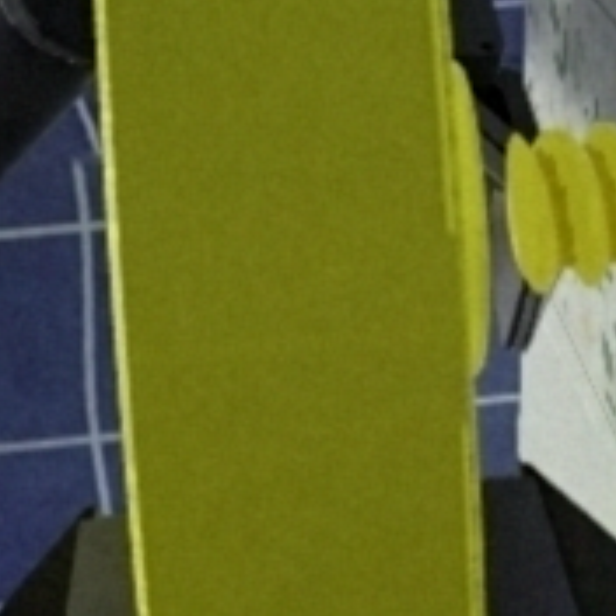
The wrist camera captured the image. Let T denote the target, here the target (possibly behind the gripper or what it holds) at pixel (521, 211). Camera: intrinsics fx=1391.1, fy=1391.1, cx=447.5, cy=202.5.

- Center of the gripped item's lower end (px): [464, 218]
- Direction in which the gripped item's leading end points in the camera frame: [0.99, -0.07, 0.12]
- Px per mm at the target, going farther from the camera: 1.5
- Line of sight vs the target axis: 78.3°
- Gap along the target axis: 8.3 mm
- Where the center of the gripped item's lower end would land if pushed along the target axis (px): [526, 212]

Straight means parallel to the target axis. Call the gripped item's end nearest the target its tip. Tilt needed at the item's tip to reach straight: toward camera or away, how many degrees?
Away, 1.7°

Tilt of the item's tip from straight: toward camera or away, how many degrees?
Toward, 1.7°

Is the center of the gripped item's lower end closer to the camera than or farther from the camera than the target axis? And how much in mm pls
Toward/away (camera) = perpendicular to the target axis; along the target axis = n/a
Hard to tell from this view: probably between 8.0 mm closer and 2.0 mm farther. I'd look again from closer, or from another side.

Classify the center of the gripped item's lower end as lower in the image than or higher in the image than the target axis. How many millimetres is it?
Lower, 0.2 mm
